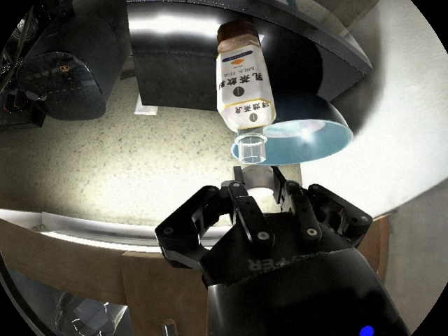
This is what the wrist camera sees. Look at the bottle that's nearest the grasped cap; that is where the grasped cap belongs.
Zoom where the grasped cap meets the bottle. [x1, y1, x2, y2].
[210, 120, 310, 220]
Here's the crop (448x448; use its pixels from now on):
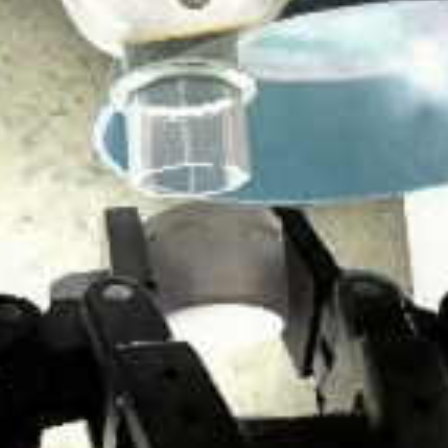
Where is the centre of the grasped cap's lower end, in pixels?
x=208, y=232
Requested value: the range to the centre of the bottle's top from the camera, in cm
17.0 cm
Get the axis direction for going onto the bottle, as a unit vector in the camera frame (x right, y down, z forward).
[-0.02, -0.97, 0.25]
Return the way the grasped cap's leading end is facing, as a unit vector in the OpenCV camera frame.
[0.01, -0.90, 0.43]
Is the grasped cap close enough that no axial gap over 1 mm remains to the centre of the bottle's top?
no
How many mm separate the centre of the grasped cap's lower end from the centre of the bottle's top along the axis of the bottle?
11.5 mm
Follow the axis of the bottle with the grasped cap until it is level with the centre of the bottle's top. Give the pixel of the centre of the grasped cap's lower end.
x=205, y=181
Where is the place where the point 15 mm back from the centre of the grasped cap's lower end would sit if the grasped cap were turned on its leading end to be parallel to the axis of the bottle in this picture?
x=212, y=301
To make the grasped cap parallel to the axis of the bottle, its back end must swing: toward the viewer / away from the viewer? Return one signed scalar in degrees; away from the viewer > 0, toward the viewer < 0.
12
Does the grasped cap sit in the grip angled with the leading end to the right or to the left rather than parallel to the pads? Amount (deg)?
1 deg right
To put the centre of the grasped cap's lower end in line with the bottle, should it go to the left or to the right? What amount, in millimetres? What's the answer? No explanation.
3.3 mm left
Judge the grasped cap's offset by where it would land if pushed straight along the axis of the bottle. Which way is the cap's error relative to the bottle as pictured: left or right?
Right
